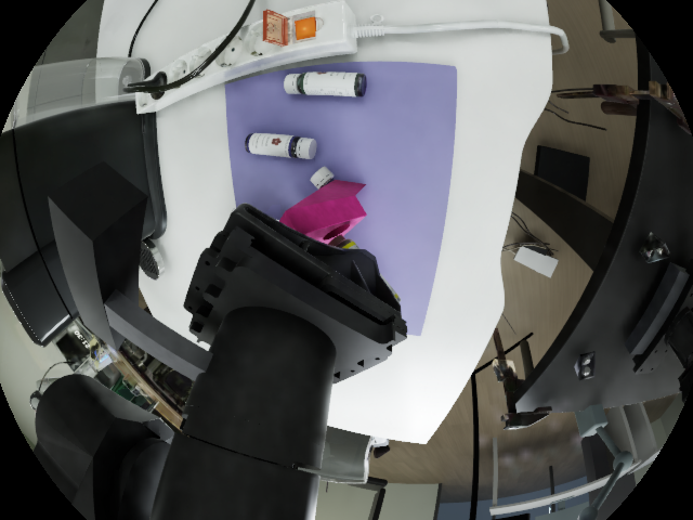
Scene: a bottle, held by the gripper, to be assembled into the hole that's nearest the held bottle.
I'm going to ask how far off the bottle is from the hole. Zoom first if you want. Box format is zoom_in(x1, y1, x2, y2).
zoom_in(280, 170, 390, 280)
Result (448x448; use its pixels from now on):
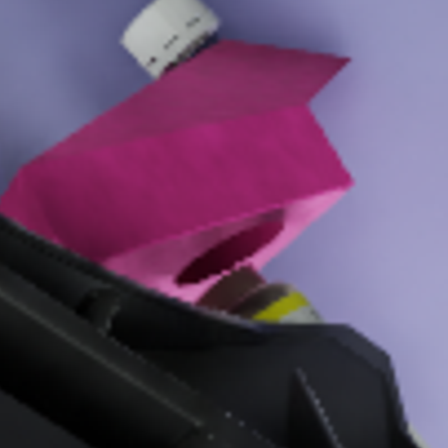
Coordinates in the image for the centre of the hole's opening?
[229, 254]
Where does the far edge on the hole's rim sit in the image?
[235, 266]
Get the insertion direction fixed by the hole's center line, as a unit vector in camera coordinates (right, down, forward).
[-0.48, -0.87, 0.11]
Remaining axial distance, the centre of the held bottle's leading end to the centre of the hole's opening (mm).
6.9 mm
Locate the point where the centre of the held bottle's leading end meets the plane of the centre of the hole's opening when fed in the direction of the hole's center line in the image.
[204, 260]
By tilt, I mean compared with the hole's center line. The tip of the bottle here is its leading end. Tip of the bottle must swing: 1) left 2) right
2
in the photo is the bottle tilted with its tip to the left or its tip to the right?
left
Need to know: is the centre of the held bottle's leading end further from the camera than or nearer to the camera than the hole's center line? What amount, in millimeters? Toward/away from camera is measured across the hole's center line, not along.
Can't tell exactly from this view: probably between 9.0 mm nearer and 8.0 mm further. I'd look again from closer, or from another side.
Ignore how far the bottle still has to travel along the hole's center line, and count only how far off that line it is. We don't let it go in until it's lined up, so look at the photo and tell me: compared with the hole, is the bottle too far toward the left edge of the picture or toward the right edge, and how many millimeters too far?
Toward the left edge, 5.1 mm
